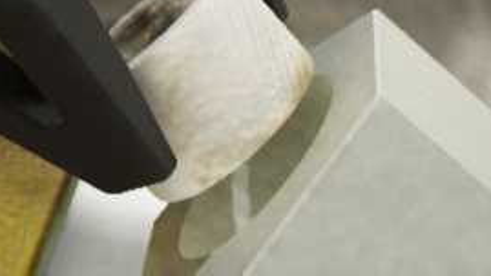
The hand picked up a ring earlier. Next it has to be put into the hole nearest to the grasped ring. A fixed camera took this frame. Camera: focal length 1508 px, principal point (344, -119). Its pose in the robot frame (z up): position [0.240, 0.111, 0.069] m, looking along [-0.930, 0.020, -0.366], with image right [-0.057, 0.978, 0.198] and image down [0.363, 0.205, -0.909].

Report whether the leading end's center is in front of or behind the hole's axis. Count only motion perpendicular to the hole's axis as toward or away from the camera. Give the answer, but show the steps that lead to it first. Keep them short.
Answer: Leading end at (235, 128), hole at (255, 163)
Gap along the axis ≈ 5.0 mm
Pushed straight in, it lands at (261, 150)
Its miss has a component of 3.6 px away from the viewer
Scale that way ≈ 2.0 px/mm
Offset = 3.6 / 2.0 = 1.8 mm
So: Behind

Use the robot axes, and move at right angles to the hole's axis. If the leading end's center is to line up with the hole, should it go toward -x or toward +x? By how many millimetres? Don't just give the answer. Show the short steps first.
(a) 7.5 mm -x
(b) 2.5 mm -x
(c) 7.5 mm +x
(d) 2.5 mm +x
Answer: Move toward the bottom of the picture ≈ 2.0 mm, along [0.47, -0.47, -0.75]
Move away from the viewer ≈ -1.8 mm, along [-0.88, -0.25, -0.40]
x: 2.0 × 0.47 + -1.8 × -0.88 = 2.5 mm
So: d

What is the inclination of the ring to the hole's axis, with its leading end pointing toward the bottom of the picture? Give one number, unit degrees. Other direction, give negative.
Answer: 8

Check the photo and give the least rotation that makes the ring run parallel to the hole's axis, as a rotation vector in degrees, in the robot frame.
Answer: [8, 1, 2]

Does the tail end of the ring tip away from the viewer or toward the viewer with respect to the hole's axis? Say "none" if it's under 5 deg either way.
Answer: none

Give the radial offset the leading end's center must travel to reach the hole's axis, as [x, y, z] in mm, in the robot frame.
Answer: [2.5, -0.5, -0.8]

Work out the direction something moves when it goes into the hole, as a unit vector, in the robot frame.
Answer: [0.00, 0.85, -0.53]

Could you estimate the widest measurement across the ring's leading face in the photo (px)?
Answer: 208

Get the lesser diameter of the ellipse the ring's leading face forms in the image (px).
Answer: 60

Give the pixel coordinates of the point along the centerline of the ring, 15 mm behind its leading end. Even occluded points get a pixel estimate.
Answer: (167, 52)

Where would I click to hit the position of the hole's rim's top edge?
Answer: (327, 75)

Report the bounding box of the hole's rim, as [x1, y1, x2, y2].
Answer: [179, 74, 333, 258]

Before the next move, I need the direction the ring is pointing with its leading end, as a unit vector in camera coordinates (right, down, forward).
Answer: [0.62, 0.75, 0.22]

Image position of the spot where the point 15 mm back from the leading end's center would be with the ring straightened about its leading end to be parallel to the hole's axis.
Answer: (157, 61)
